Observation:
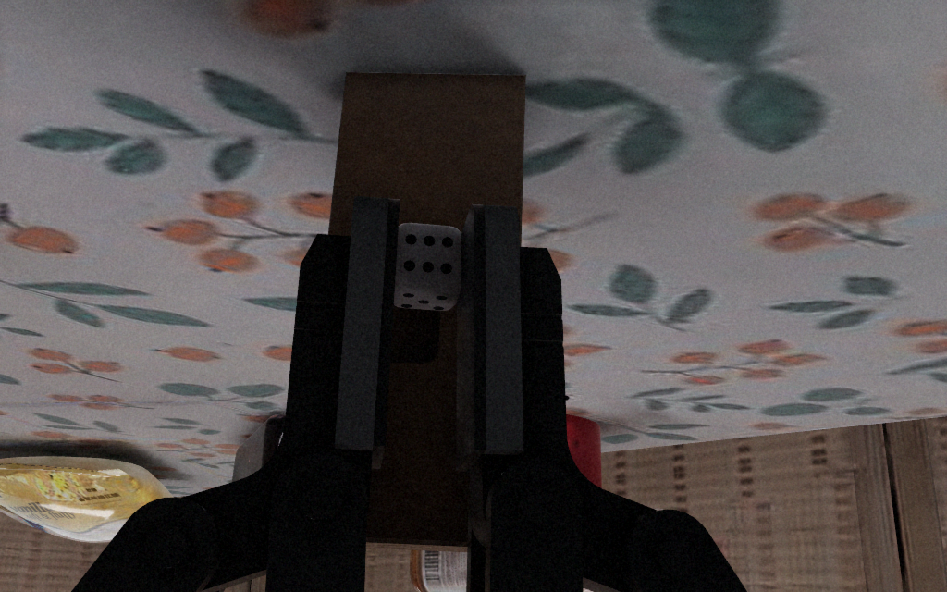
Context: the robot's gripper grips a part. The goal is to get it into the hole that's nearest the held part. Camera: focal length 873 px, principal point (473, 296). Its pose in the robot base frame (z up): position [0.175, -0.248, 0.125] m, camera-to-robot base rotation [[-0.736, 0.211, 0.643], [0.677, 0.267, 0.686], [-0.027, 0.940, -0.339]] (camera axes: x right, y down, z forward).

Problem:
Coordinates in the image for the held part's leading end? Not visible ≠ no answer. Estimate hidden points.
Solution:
(422, 280)
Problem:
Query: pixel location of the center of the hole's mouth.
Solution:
(404, 328)
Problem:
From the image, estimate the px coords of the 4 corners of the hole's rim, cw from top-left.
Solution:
(371, 293), (441, 295), (437, 363), (365, 361)
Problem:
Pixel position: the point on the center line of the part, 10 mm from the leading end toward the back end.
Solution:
(427, 258)
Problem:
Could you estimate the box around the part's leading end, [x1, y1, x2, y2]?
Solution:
[387, 246, 456, 314]
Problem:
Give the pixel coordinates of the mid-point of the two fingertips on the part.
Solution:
(429, 266)
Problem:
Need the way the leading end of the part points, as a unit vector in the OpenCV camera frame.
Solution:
[-0.13, 0.33, 0.93]
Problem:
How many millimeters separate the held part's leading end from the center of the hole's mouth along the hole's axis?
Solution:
25.3 mm
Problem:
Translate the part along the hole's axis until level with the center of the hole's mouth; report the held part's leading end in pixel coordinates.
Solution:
(434, 325)
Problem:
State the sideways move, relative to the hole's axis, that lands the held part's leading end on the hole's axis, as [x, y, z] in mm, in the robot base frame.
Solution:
[4.6, -3.9, 0.7]
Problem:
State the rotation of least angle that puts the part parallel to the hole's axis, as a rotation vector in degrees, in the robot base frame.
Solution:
[0, 0, 10]
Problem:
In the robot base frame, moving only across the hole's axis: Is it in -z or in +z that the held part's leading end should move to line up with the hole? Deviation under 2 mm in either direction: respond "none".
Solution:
none
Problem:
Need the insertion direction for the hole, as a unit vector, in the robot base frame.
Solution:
[0.65, 0.76, 0.00]
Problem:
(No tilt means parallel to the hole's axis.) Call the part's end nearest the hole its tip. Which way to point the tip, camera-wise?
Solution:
Toward the camera.
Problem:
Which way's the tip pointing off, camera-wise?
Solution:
Away from the camera.
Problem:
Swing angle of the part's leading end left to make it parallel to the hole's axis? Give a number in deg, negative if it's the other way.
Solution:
-9.0
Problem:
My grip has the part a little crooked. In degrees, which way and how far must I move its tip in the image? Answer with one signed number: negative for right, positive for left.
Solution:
-9.0°
